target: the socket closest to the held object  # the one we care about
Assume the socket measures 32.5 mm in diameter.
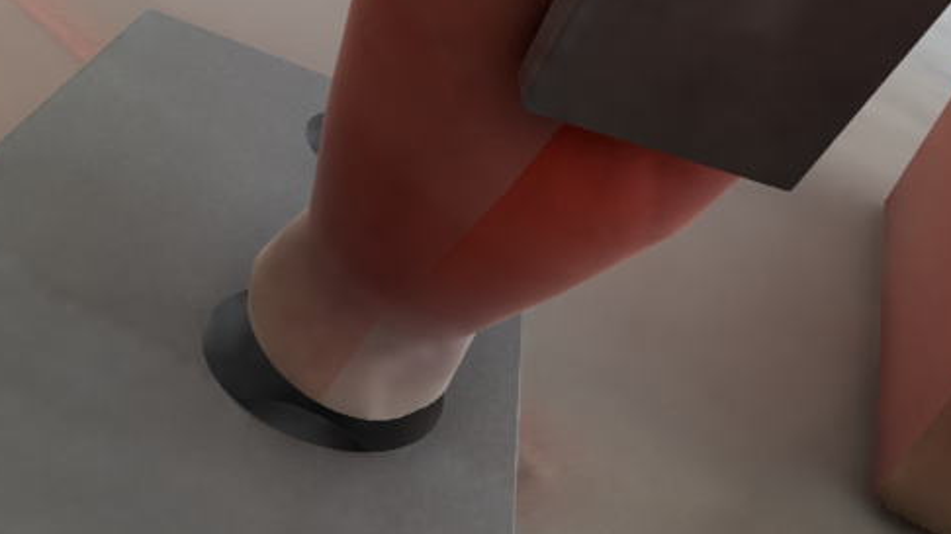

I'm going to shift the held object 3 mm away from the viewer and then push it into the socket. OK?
Not yet. Swing the held object's rear end 12 degrees to the left and 8 degrees away from the viewer, pivoting on its leading end. Then make that move, and guide it straight in.
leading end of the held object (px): [344, 331]
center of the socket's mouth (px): [326, 362]
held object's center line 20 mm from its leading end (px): [428, 223]
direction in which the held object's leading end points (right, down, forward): [-0.50, 0.64, 0.58]
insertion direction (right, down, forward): [-0.34, 0.81, 0.49]
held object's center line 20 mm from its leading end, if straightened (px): [399, 194]
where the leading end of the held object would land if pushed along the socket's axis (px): [326, 377]
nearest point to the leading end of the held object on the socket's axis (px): [344, 317]
